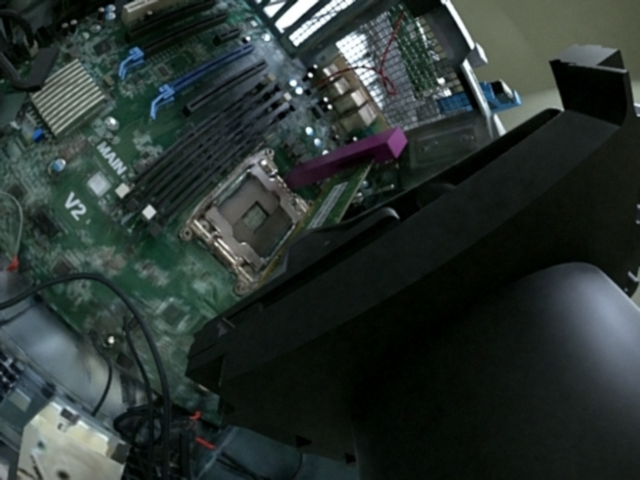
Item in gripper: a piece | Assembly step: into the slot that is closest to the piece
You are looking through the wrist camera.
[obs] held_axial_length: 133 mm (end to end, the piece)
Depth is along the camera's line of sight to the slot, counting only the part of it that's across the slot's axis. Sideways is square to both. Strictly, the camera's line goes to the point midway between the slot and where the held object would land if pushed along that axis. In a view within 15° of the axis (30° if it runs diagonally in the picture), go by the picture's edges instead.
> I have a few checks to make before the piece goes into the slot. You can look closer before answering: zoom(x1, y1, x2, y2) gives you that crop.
zoom(280, 140, 390, 250)
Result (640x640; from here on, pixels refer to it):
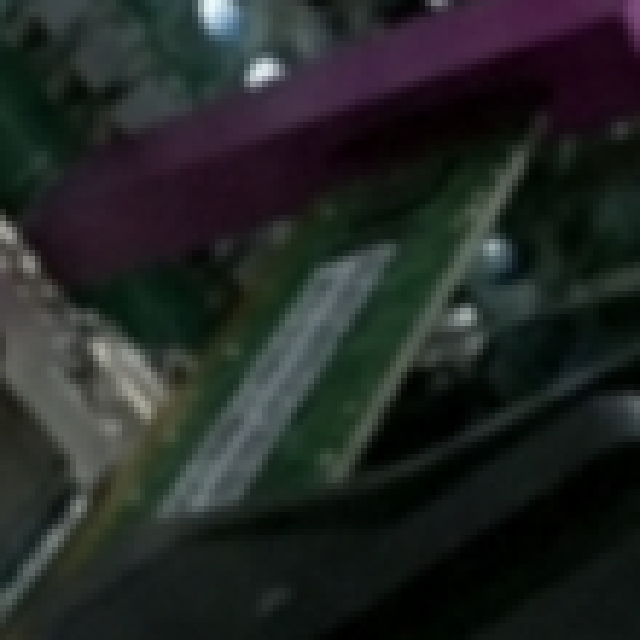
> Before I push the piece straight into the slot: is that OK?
No. Tilt the piece's rear end 3° to the left and 6° further from the camera, pivoting on its leading end. Shift the piece 1.6 mm to the left. Then guide it straight in.
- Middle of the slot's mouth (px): (434, 126)
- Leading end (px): (425, 161)
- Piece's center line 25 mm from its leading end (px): (333, 302)
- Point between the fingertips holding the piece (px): (118, 583)
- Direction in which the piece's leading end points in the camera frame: [0.43, -0.71, 0.56]
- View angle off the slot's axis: 45°
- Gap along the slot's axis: 4.8 mm
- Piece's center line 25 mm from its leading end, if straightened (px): (309, 307)
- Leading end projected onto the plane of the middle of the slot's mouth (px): (445, 136)
